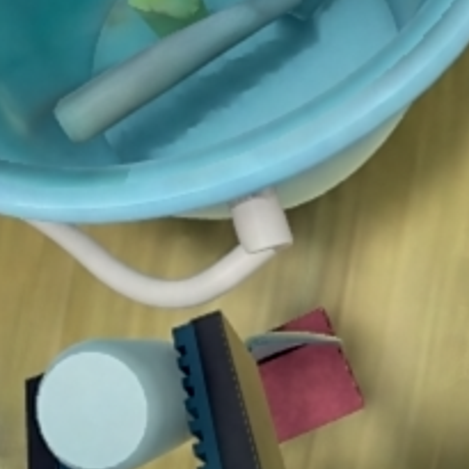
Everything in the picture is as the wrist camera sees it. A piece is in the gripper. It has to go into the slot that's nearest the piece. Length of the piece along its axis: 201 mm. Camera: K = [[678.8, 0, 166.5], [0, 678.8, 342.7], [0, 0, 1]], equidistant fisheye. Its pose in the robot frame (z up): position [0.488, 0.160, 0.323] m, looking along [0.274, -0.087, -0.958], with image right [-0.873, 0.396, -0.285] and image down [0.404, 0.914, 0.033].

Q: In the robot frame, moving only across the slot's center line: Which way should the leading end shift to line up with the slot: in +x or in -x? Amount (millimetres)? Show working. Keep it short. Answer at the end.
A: Move right ≈ -1.6 mm, along [-0.91, 0.41, 0.00]
Move down in the image ≈ 0.7 mm, along [0.41, 0.91, 0.00]
x: -1.6 × -0.91 + 0.7 × 0.41 = 1.7 mm
Final answer: 1.7 mm +x
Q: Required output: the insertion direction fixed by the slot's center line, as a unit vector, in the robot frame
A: [0.00, 0.00, -1.00]
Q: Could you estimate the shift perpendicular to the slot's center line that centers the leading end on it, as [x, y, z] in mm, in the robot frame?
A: [1.7, -0.1, 0.0]
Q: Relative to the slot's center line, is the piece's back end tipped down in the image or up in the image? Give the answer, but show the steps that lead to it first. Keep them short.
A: Leading end at (263, 355)
50 mm back along its center line: (244, 357)
If it were straight, that would be at (244, 362)
The difference has a component of 5.0 px up in the image
At about 2.72 px/mm, that's 5.0 / 2.72 = 1.8 mm
Its back end leans asin(1.8 / 50) = 2° that way, so its leading end points down in the image
Final answer: up
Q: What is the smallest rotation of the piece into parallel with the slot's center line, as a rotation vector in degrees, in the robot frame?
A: [-2, 1, 0]
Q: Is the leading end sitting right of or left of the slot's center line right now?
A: right
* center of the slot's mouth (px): (260, 357)
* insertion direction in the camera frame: [0.29, -0.03, 0.96]
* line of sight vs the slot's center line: 9°
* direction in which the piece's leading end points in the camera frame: [0.28, 0.00, 0.96]
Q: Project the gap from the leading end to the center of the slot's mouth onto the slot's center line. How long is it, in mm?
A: Hard to tell when looking along the axis: roughly 0 to 15 mm. A side view would settle it.
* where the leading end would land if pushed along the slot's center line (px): (264, 355)
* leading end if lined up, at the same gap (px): (260, 357)
